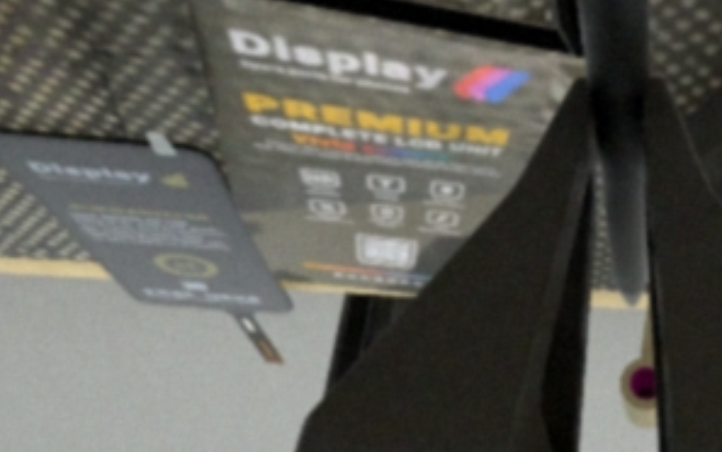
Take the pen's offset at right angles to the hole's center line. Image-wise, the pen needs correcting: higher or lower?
Higher
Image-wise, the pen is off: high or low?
Low
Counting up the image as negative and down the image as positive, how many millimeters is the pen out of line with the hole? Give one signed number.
+2.4 mm
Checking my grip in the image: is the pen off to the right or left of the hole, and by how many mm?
Left, 2.0 mm
